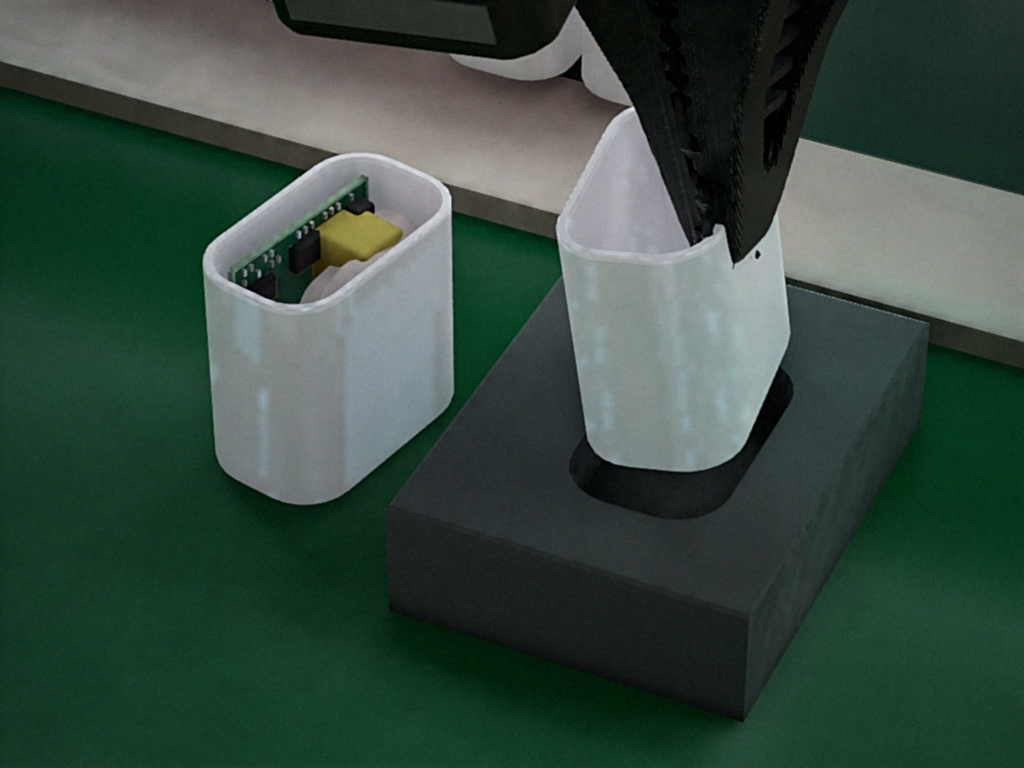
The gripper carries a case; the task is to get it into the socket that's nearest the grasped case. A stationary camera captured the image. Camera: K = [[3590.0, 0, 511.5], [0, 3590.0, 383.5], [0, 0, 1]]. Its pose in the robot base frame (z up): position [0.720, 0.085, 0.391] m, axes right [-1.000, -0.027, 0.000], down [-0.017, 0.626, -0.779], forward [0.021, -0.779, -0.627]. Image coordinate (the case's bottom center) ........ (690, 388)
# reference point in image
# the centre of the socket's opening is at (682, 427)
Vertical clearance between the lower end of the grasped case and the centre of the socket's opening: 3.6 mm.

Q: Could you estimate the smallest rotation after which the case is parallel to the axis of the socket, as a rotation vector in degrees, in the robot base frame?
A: [-2, -8, 0]
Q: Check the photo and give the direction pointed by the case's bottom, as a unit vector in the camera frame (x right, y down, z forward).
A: [0.13, 0.80, 0.59]
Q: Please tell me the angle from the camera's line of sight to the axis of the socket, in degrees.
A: 50.6°
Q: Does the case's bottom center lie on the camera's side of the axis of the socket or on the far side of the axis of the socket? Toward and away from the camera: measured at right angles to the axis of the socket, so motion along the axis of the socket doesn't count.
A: far side
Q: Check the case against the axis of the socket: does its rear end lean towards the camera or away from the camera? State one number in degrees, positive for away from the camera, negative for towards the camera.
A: 1.7
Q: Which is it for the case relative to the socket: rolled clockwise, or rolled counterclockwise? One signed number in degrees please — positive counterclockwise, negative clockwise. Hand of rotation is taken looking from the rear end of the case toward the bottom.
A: 6.6
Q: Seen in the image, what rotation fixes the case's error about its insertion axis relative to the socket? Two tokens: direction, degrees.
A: clockwise 6.6
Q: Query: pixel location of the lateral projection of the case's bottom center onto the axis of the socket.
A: (683, 410)
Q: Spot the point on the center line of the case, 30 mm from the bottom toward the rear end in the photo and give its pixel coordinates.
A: (671, 238)
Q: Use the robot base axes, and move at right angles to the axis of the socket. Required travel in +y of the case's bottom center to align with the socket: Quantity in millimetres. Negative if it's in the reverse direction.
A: 5.7
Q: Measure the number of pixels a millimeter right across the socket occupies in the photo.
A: 6.1
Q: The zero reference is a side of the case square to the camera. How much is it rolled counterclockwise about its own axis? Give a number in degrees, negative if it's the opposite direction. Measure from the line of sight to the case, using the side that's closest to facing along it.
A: -20.4
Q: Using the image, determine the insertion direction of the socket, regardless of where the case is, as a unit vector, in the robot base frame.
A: [0.00, 0.00, -1.00]
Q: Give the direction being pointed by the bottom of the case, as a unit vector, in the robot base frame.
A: [-0.13, 0.03, -0.99]
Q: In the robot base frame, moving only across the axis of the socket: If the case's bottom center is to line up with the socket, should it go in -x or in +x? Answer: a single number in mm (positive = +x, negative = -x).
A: 1.2
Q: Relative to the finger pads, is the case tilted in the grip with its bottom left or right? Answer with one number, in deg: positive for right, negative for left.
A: 0.1
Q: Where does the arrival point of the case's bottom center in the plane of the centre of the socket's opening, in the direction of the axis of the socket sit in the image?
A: (689, 405)
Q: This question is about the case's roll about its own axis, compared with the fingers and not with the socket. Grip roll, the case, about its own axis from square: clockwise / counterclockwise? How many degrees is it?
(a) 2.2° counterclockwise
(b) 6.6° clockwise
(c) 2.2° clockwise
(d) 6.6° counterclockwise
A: d
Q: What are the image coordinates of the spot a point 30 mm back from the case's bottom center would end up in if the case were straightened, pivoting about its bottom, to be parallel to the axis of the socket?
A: (696, 241)
